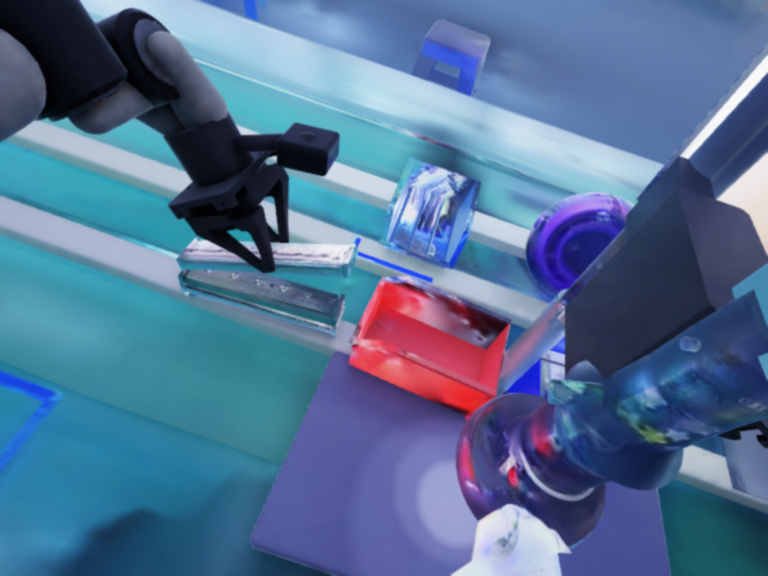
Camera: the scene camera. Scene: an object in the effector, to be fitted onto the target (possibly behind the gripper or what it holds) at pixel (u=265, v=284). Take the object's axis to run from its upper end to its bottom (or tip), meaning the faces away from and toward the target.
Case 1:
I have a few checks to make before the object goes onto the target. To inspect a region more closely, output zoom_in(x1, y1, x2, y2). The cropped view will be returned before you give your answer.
zoom_in(130, 90, 410, 370)
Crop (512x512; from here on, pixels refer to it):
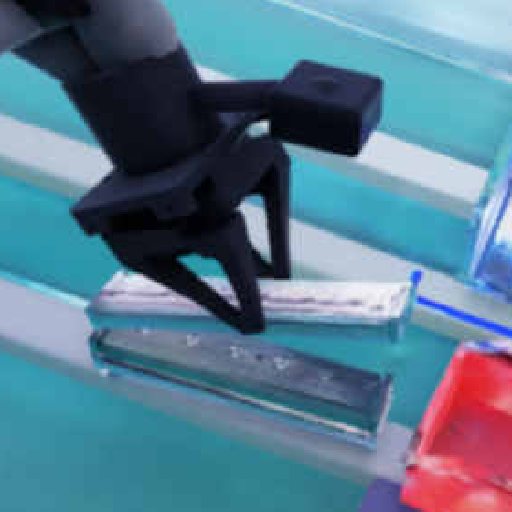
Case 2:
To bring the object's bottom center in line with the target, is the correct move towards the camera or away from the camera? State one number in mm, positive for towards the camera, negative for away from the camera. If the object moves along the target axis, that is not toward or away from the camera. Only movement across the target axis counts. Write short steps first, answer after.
Bottom at (253, 313), target at (247, 356)
Gap along the axis ≈ 55.6 mm
Pushed straight on, it lands at (254, 370)
Its miss has a component of 14.6 px towards the camera
Scale that way ≈ 1.27 px/mm
Offset = 14.6 / 1.27 = 11.5 mm
Answer: -11.5
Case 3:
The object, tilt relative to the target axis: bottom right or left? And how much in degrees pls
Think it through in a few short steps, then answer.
Bottom at (253, 313)
10 mm back along its center line: (248, 299)
If it were straight, that would be at (253, 302)
The difference has a component of 4.6 px left
At about 1.84 px/mm, that's 4.6 / 1.84 = 2.5 mm
Its upper end leans asin(2.5 / 10) = 14° that way, so its bottom points right
Answer: Right, 14°
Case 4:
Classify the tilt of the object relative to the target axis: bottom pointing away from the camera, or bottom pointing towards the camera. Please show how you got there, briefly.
Bottom at (253, 313)
10 mm back along its center line: (248, 299)
If it were straight, that would be at (253, 302)
The difference has a component of 3.3 px away from the camera
At about 1.34 px/mm, that's 3.3 / 1.34 = 2.5 mm
Its upper end leans asin(2.5 / 10) = 14° that way, so its bottom points towards the camera
Answer: Towards
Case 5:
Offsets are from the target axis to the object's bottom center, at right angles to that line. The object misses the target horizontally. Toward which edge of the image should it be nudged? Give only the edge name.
left
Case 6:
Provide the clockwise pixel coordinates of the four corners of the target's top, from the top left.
(129, 300), (382, 374), (369, 413), (105, 337)
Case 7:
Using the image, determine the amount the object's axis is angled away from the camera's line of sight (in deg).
56°
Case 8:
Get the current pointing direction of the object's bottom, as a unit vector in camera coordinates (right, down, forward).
[0.10, 0.75, 0.65]
